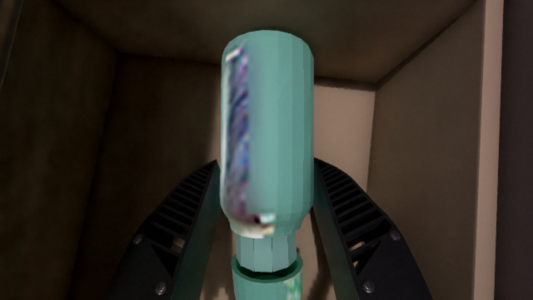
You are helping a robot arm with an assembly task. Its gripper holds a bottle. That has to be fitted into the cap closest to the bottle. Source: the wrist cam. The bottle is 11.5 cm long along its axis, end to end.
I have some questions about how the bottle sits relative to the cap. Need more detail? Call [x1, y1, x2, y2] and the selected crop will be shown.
[180, 20, 460, 300]
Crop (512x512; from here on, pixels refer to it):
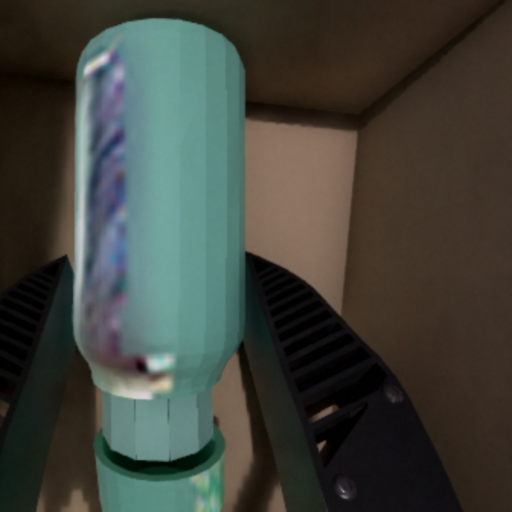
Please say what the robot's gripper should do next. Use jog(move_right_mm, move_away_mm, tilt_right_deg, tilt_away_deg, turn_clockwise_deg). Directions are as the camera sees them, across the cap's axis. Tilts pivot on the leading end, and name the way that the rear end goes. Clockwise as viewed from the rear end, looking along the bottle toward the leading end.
jog(0.2, -0.1, 1, 1, 0)
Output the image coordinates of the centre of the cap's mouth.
x=159, y=437
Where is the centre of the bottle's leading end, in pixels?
x=158, y=427
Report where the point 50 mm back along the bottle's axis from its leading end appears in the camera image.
x=154, y=267
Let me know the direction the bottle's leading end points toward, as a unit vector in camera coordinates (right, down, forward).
[0.02, 1.00, -0.05]
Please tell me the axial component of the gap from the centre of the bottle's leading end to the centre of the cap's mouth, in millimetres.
3.1 mm
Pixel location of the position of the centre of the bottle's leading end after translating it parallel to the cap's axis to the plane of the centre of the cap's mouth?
x=158, y=437
